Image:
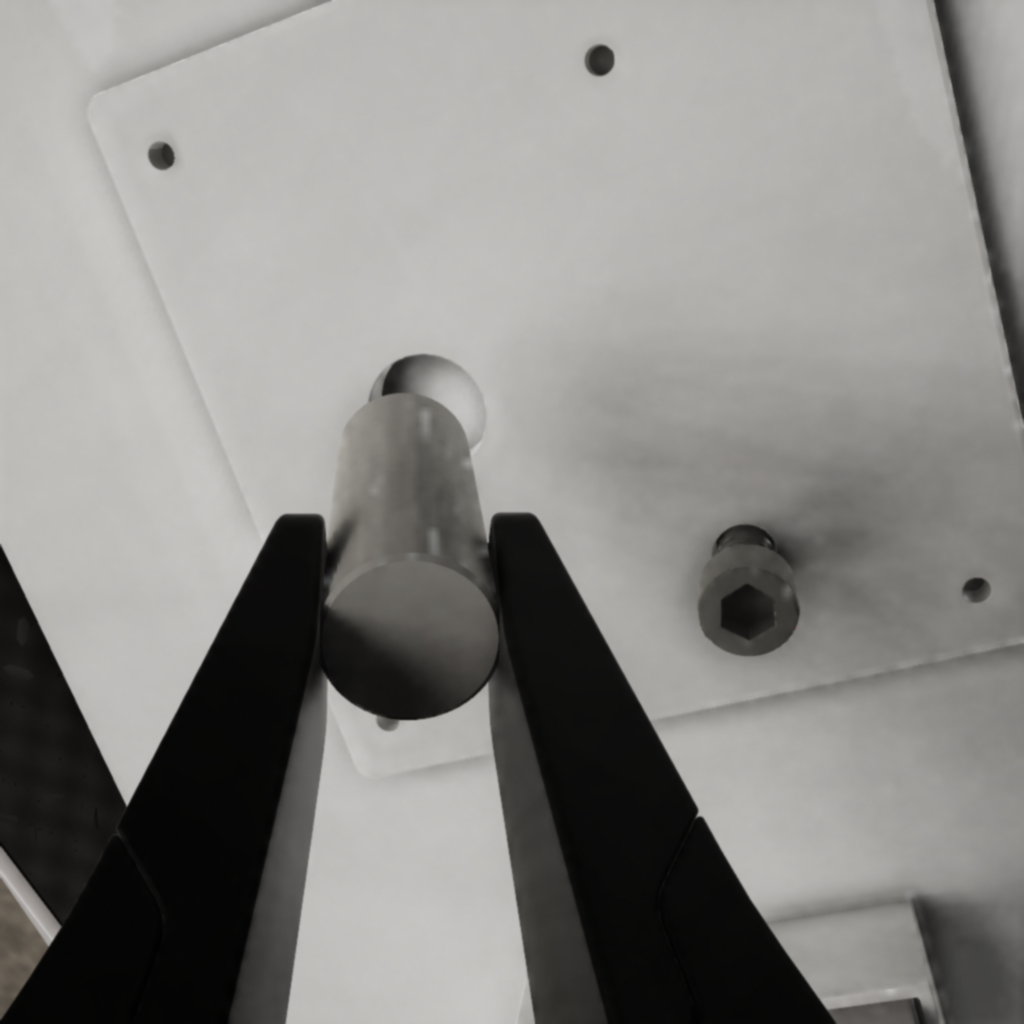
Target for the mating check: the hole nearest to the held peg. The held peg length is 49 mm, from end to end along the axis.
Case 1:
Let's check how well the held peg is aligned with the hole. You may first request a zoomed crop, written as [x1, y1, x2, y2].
[80, 200, 680, 800]
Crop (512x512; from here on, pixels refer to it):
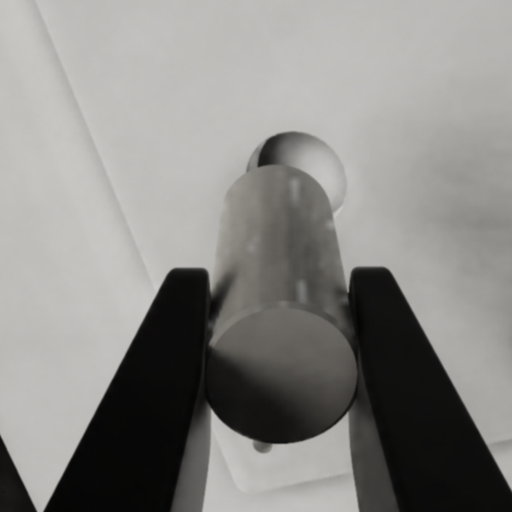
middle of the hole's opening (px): (296, 182)
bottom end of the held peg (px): (276, 217)
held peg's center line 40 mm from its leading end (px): (280, 337)
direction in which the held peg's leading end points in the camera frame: [-0.09, -0.37, 0.92]
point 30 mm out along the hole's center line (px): (246, 239)
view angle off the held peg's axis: 18.9°
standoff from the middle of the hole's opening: 24.2 mm
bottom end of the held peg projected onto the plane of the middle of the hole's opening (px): (312, 174)
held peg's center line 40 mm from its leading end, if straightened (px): (184, 326)
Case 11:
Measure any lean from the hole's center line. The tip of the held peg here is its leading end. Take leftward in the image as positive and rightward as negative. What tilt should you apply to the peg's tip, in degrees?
-15.0°
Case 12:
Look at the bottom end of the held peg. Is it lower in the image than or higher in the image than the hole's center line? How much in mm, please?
higher, 1.5 mm
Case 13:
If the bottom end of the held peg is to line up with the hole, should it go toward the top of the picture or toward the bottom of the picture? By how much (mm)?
down, 1.5 mm
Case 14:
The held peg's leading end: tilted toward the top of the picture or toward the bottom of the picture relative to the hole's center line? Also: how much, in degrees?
up, 1.6°
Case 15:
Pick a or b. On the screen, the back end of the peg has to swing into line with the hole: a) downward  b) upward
b
